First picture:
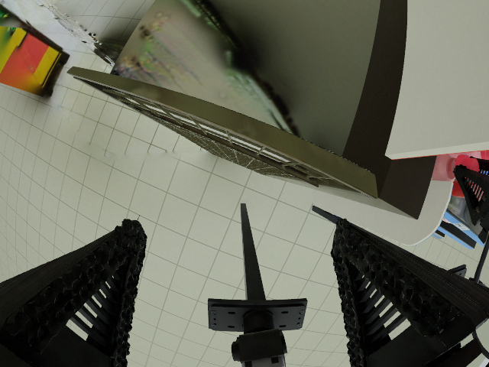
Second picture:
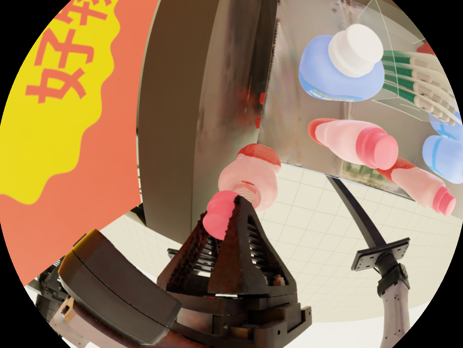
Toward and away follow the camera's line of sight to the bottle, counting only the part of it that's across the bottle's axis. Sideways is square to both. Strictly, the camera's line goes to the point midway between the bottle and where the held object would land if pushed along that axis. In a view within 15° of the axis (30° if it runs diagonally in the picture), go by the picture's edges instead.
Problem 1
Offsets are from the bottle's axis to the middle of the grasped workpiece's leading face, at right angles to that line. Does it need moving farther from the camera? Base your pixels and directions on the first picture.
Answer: Yes.
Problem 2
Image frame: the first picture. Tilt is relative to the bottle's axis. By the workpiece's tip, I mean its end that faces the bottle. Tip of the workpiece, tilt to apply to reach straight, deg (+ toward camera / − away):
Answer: 3.8°
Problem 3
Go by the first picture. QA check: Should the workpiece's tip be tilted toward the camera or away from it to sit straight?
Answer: The tip should be tilted 3.8° toward the camera.
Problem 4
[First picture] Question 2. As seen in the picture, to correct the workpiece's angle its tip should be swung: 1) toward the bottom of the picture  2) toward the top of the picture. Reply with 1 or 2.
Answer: 1
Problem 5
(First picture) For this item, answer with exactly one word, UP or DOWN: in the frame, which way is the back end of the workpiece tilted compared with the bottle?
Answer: DOWN
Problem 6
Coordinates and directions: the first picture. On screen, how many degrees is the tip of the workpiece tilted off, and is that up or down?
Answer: 3.8°, up
